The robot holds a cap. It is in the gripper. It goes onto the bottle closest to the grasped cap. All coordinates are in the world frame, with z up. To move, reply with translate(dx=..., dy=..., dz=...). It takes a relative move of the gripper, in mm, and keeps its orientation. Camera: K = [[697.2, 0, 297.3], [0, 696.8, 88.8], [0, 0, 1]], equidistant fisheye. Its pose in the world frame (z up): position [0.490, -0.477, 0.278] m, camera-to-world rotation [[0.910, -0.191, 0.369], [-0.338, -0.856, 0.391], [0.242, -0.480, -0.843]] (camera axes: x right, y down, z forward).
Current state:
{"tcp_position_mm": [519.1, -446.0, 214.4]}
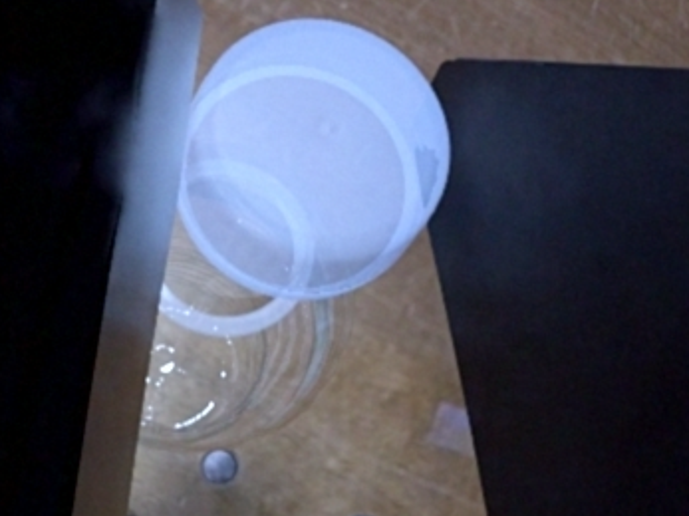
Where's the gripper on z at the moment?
214.4
